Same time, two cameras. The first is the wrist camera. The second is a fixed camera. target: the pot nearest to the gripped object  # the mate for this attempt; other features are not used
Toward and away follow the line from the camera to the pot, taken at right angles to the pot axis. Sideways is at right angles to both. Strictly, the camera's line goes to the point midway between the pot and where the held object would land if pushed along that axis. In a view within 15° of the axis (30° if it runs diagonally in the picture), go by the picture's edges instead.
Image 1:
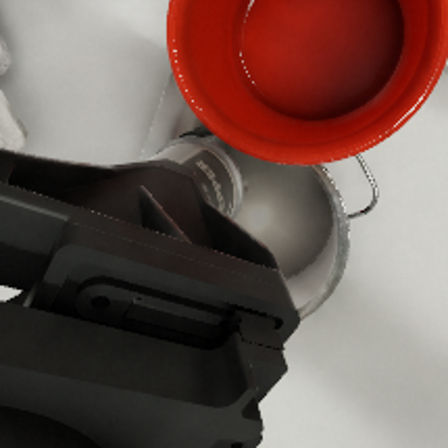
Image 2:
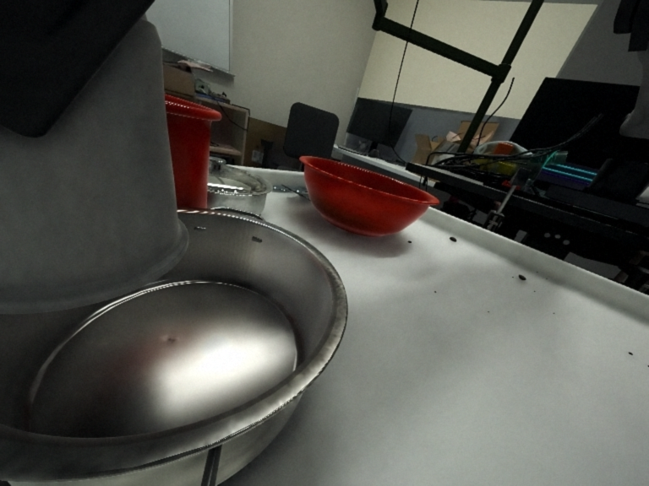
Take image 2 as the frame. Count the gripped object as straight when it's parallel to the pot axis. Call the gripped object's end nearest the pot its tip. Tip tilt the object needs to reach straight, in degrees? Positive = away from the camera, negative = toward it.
-5°

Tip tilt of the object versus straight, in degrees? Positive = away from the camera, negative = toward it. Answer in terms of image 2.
+5°

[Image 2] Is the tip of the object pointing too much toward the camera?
No

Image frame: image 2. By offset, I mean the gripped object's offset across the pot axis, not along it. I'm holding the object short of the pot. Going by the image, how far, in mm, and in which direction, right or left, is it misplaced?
25.2 mm, left

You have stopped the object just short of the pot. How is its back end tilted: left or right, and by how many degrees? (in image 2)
Left, 3°
